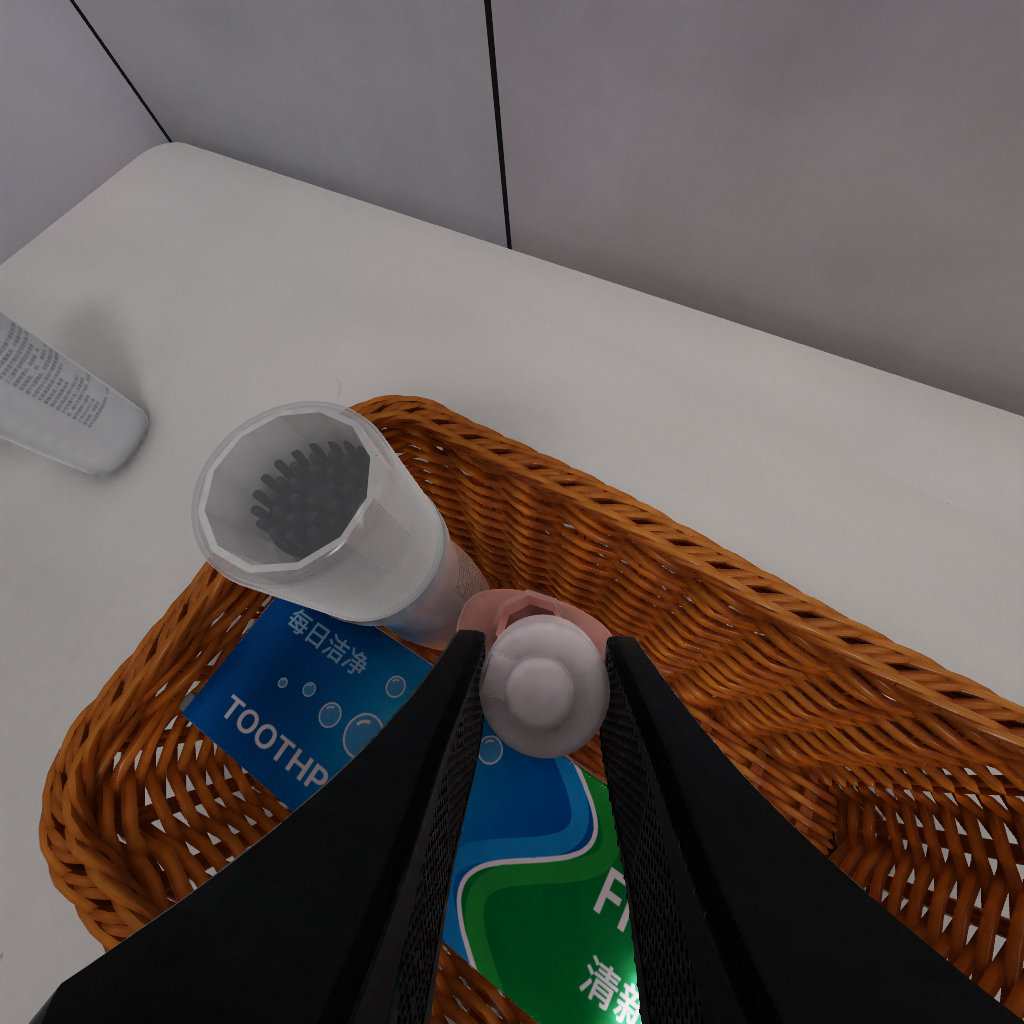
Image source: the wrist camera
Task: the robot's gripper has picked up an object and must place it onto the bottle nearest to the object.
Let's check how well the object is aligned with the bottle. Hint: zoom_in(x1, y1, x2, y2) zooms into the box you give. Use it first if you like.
zoom_in(360, 470, 700, 810)
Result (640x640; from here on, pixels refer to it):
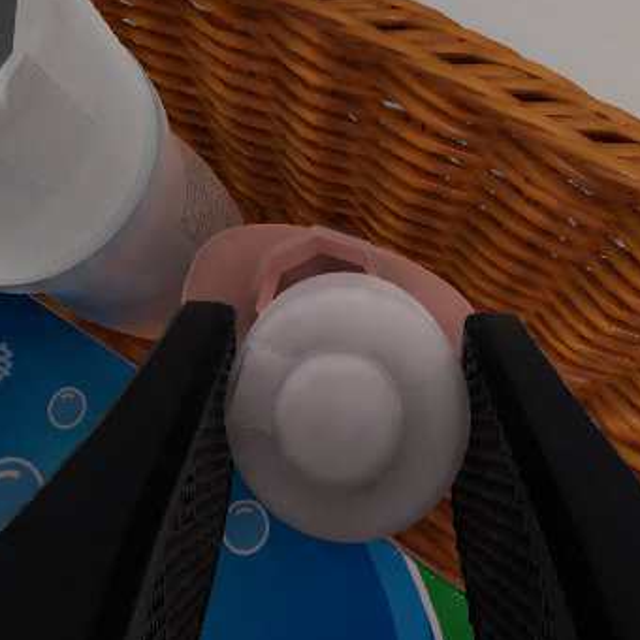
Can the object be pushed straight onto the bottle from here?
Not yet. Swing the object's top 14° up in the image, pivoting on its leading end. Shift the object 3 mm left and 9 mm up in the image. Then slide it straight on.
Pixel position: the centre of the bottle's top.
x=322, y=302
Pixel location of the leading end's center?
x=345, y=379
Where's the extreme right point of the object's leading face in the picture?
x=453, y=379
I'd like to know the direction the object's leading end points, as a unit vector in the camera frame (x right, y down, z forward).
[0.07, 0.13, 0.99]
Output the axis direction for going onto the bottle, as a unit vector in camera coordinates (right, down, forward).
[0.09, 0.37, 0.93]
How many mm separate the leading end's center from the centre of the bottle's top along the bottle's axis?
Unclear when looking along the axis: about 3 to 15 mm. A look from the side would settle it.
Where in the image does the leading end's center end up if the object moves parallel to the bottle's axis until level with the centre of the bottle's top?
x=346, y=380
